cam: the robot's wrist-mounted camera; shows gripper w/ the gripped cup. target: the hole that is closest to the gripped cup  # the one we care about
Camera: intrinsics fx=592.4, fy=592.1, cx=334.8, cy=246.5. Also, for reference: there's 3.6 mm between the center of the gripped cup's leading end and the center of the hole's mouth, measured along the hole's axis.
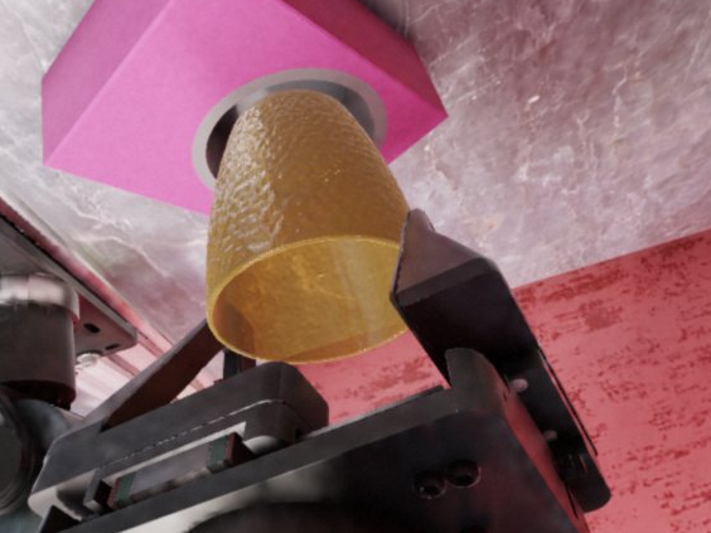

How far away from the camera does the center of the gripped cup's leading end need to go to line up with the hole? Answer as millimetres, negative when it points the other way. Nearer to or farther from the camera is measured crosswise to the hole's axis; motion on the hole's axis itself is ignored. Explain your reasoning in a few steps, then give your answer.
Leading end at (293, 139), hole at (292, 146)
Gap along the axis ≈ 3.6 mm
Pushed straight in, it lands at (291, 133)
Its miss has a component of 13.1 px nearer to the camera
Scale that way ≈ 1.64 px/mm
Offset = 13.1 / 1.64 = 8.0 mm
So: 8.0
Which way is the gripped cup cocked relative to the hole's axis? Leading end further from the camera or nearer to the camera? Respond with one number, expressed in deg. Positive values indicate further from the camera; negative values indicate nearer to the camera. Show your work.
If it were straight, the gripped cup would be seen about 49° from end-on
It's seen about 42° from end-on
Its tail end leans 49 - 42 = 7° nearer to the camera, so its leading end points further from the camera
So: 7
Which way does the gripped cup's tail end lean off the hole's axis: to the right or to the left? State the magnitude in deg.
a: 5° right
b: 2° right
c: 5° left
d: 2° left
c
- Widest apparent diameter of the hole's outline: 173 px
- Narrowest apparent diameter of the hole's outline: 114 px
